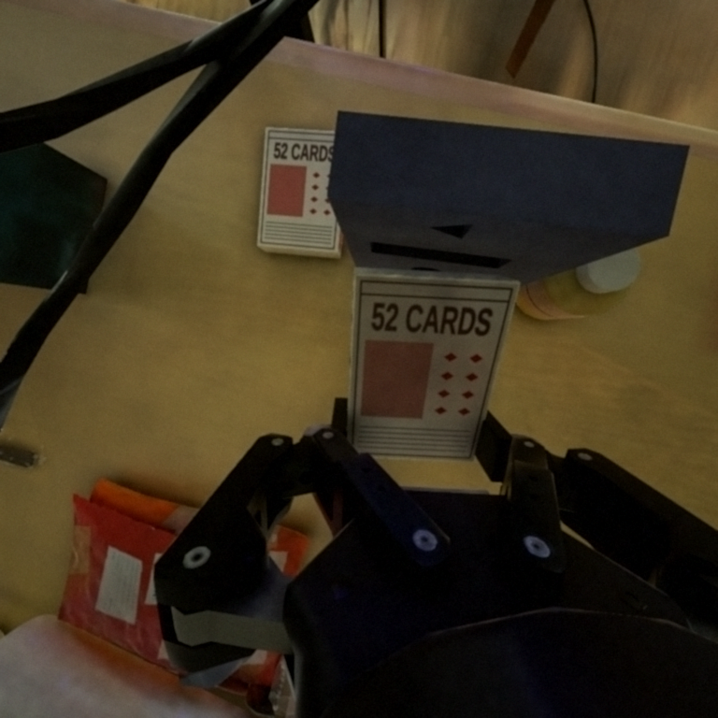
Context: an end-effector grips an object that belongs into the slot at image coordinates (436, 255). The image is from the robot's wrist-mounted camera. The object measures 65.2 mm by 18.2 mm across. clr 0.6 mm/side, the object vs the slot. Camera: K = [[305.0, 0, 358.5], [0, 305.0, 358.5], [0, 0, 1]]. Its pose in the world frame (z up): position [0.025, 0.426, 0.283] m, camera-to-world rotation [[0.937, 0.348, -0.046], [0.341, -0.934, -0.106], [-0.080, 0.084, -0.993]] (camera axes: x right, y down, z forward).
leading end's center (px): [432, 273]
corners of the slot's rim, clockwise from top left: [369, 241], [513, 259], [497, 268], [371, 252]
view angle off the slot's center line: 75.3°
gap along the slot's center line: 15 mm
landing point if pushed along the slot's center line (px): [438, 237]
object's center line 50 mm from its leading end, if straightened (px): [413, 392]

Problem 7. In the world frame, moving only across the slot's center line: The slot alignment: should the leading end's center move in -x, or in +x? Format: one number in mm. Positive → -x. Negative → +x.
-4

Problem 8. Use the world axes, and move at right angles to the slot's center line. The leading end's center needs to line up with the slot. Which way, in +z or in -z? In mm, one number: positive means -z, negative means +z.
+27

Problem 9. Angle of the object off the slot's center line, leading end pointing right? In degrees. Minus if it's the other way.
-1.1

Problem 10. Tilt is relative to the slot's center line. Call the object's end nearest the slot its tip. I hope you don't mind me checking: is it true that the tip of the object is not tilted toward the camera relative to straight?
No

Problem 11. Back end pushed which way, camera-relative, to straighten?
Toward the camera.

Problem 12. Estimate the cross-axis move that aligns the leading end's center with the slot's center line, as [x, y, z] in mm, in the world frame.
[3.9, 0.8, -27.3]

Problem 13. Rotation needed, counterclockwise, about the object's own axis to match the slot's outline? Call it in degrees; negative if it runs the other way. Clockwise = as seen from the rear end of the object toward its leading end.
+6.1

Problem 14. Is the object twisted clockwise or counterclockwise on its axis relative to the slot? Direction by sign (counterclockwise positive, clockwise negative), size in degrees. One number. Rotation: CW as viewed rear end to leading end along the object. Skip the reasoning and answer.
-6.1

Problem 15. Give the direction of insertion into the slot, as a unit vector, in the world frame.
[-0.20, 0.98, 0.00]

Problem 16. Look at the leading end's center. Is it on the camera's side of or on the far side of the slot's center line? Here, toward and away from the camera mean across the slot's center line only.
camera's side

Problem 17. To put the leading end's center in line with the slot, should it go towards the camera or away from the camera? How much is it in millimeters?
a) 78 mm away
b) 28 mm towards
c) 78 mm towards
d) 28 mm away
d

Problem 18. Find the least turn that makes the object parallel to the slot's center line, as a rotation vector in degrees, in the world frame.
[-18, -4, -4]
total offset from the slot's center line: 28 mm
